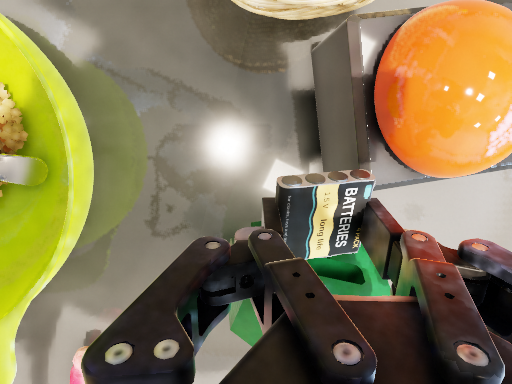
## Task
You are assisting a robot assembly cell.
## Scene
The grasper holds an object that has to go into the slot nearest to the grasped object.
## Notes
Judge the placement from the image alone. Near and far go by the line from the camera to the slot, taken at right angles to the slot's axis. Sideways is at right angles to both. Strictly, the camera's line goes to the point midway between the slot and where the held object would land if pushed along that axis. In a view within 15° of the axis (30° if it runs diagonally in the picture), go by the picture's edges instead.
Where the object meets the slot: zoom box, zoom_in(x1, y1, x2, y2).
zoom_in(200, 110, 410, 320)
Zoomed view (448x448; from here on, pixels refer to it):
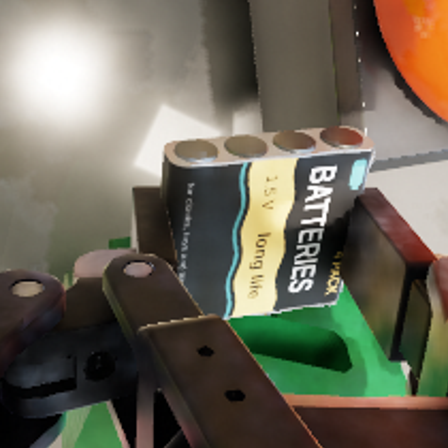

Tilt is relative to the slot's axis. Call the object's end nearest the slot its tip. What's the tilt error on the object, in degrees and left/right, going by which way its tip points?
15.7° right

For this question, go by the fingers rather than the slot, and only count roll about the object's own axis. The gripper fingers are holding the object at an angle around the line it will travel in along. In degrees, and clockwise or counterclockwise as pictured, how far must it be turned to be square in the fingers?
13.1 degrees, clockwise

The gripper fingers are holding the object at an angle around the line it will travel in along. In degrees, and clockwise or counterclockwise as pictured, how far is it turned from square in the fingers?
13.1 degrees, counterclockwise

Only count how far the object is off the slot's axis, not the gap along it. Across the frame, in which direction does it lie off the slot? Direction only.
left

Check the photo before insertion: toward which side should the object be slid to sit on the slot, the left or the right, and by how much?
The right, 6.4 mm

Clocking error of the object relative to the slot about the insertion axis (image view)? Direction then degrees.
CCW 13.2 deg

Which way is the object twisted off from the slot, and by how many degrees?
Counterclockwise, 13.2°
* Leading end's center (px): (246, 302)
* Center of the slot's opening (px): (260, 333)
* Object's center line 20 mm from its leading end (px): (257, 233)
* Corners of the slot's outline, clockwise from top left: (167, 293), (342, 332), (355, 375), (169, 335)
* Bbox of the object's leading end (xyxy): [149, 276, 344, 331]
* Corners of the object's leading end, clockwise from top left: (149, 299), (322, 276), (344, 305), (162, 331)
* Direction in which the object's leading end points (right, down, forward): [-0.03, 0.86, 0.51]
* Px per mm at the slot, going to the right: 4.3
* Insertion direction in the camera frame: [-0.28, 0.77, 0.57]
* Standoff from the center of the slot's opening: 7.3 mm
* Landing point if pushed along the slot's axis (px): (235, 322)
